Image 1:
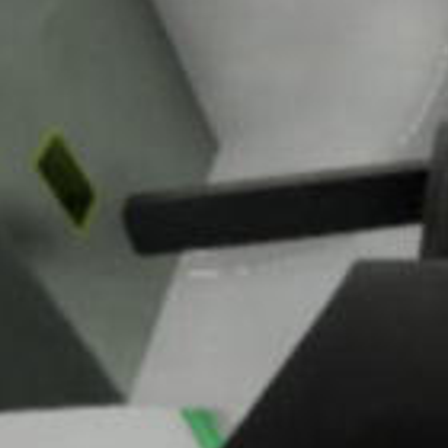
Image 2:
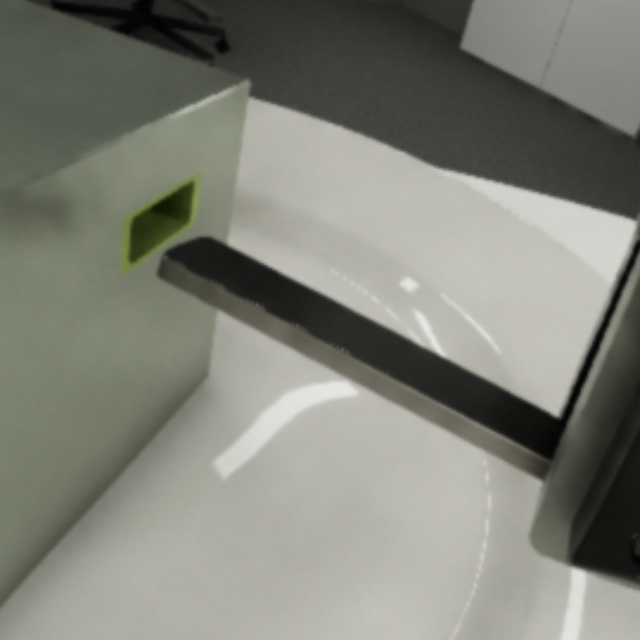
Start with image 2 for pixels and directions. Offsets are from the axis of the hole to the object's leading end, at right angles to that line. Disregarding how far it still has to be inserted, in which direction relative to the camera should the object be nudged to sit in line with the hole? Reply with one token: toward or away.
away

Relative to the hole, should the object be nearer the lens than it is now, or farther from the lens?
Farther

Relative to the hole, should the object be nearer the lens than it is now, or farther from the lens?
Farther

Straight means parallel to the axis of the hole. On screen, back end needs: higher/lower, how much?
Higher, 7.3°

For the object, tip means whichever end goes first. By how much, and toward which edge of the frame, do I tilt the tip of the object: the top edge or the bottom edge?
7.3° toward the bottom edge

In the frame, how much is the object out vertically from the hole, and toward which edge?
3.2 mm, toward the bottom edge

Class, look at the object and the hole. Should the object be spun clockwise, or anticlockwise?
anticlockwise

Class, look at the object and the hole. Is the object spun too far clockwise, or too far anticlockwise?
clockwise

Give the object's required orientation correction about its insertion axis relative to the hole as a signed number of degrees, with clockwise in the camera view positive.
-10.1°
